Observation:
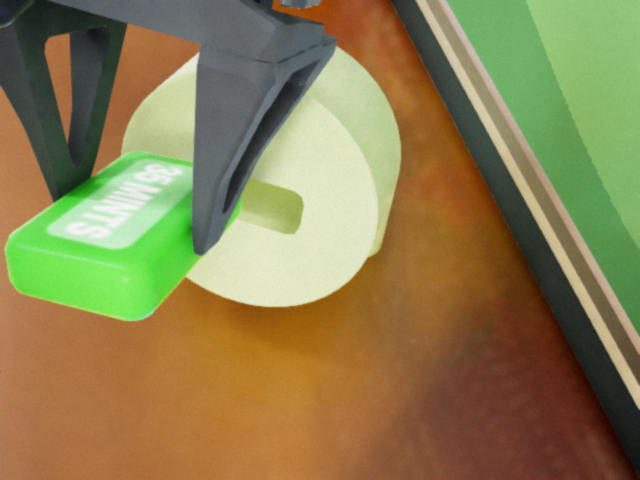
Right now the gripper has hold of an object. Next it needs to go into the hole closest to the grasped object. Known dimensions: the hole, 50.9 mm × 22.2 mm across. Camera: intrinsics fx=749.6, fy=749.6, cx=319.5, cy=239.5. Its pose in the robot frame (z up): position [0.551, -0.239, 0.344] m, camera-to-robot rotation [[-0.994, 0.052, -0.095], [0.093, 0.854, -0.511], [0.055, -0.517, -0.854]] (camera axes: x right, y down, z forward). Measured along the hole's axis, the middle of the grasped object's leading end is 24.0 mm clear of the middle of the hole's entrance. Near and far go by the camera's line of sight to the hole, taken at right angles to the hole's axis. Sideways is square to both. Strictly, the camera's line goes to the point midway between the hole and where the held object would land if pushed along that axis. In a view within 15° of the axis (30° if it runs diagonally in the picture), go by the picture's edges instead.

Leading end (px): (188, 179)
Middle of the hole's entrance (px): (244, 199)
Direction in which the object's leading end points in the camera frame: [0.30, -0.46, 0.84]
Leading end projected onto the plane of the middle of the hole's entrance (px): (211, 152)
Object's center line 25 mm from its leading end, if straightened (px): (159, 212)

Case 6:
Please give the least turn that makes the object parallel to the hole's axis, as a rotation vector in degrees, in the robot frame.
[-5, 1, 3]

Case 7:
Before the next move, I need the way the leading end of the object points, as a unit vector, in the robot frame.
[-0.40, -0.79, -0.46]

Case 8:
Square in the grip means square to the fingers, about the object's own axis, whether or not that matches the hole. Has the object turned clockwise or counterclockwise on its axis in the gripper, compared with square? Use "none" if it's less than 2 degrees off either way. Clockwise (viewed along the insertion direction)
Counterclockwise

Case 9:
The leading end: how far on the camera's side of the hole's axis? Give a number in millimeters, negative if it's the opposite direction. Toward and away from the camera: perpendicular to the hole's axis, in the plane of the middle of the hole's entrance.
+8.9

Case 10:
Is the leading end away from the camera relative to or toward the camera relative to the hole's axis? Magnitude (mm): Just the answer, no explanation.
8.9 mm toward

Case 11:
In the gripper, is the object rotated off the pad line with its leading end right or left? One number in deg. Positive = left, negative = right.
0.0

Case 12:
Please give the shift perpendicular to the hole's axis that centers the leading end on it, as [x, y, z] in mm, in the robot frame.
[-12.2, 12.9, -16.3]

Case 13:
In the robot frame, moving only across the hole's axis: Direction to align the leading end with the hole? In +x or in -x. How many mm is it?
12.2 mm -x

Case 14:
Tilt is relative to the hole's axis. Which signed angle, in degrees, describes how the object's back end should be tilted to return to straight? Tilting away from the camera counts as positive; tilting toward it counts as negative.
+2.9°

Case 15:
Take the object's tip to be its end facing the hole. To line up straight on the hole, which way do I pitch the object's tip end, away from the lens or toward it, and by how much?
Toward the lens, 2.9°

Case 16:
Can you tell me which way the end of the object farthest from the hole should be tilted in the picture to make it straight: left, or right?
Right

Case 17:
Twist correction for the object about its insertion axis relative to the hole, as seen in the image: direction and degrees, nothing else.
clockwise 7.3°

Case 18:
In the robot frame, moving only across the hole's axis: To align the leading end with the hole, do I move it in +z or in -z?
-z
